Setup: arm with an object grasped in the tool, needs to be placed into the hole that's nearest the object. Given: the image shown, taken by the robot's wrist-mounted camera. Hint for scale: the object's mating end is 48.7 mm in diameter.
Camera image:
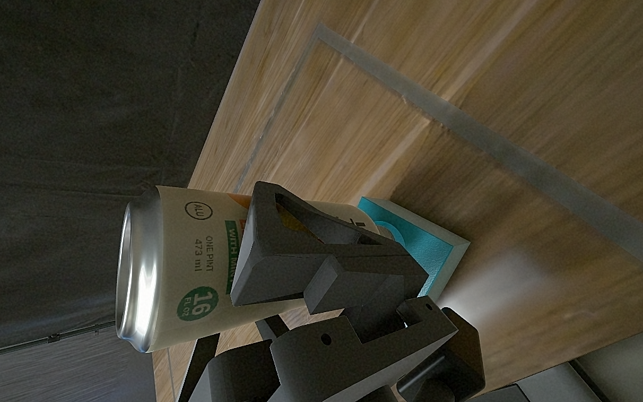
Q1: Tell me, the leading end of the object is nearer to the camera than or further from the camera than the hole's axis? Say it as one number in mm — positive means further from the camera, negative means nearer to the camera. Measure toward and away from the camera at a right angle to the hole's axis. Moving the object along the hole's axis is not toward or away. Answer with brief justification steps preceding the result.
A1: Leading end at (379,243), hole at (379,248)
Gap along the axis ≈ 3.2 mm
Pushed straight in, it lands at (381,243)
Its miss has a component of 3.0 px nearer to the camera
Scale that way ≈ 0.95 px/mm
Offset = 3.0 / 0.95 = 3.2 mm
Final answer: -3.2
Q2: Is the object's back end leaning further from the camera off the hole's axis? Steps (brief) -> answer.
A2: Leading end at (379,243)
50 mm back along its center line: (344,246)
If it were straight, that would be at (346,247)
The difference has a component of 2.6 px further from the camera
At about 1.02 px/mm, that's 2.6 / 1.02 = 2.5 mm
Its back end leans asin(2.5 / 50) = 3° that way, so its leading end points nearer to the camera
Final answer: yes
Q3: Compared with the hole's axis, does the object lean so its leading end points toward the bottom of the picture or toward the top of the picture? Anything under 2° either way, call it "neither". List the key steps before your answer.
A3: Leading end at (379,243)
50 mm back along its center line: (344,246)
If it were straight, that would be at (346,247)
The difference has a component of 1.6 px toward the top of the picture
At about 1.32 px/mm, that's 1.6 / 1.32 = 1.2 mm
Its back end leans asin(1.2 / 50) = 1° that way, so its leading end points toward the bottom of the picture
Final answer: neither
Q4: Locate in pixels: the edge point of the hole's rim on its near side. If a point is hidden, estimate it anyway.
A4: (405,244)
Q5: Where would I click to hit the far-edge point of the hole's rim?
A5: (357,251)
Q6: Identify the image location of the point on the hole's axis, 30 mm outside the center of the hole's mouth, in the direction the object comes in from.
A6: (361,251)
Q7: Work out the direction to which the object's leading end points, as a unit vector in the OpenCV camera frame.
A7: [0.73, 0.08, 0.68]
